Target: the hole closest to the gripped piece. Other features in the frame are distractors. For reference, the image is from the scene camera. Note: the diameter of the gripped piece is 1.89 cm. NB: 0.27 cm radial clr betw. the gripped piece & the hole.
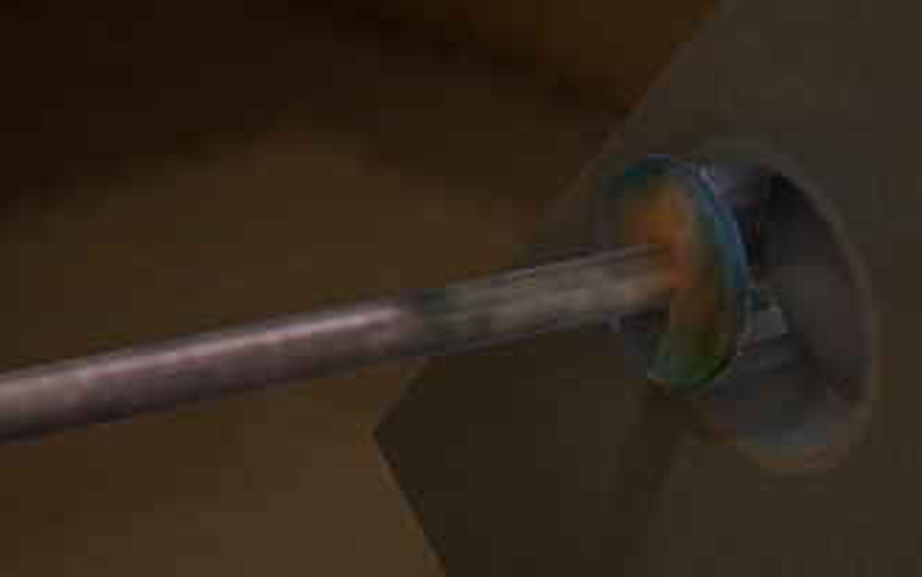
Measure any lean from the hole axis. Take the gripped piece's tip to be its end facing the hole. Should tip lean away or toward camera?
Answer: away
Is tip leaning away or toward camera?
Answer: toward
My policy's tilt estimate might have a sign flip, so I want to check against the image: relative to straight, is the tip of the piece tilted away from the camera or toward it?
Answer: The tip is tilted toward the camera.
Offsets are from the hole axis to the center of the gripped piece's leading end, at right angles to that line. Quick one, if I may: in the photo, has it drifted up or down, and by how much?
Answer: Up, 5 mm
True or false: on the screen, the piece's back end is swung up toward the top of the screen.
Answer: True
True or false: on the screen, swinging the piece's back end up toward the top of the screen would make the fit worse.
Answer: True
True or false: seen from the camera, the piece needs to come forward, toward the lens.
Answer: True
